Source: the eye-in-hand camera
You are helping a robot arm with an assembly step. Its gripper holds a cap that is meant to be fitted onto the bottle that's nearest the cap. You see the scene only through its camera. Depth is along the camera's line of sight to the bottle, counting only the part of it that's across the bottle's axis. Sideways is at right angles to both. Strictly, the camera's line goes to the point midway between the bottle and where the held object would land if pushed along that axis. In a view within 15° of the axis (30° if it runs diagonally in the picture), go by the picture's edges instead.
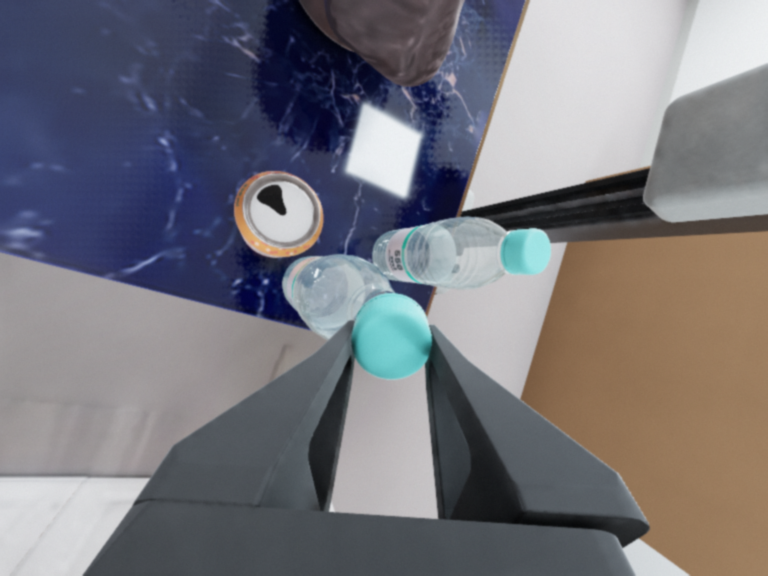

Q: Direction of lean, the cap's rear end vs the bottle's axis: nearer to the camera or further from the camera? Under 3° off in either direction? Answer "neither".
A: Nearer
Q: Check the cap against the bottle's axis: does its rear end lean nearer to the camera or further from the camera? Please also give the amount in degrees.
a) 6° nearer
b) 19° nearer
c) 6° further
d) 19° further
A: b
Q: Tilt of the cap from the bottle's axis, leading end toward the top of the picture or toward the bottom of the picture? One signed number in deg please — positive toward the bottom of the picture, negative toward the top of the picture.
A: -21
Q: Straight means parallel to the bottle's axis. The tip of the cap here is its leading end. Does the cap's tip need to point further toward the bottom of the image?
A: Yes
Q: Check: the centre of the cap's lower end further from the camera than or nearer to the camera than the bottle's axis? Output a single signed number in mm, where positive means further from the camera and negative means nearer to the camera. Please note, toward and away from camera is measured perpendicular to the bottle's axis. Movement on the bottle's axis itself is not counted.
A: -7
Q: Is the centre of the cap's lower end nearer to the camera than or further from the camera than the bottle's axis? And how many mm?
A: Nearer, 7 mm
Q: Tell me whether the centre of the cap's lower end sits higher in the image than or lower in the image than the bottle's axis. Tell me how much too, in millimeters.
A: Lower, 4 mm
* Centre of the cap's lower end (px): (391, 327)
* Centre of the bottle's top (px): (375, 311)
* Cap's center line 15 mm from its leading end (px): (391, 344)
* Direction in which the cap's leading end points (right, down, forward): [0.02, -0.28, 0.96]
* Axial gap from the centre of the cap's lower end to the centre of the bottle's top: 35 mm
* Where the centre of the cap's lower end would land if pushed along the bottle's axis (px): (361, 313)
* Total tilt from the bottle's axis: 28°
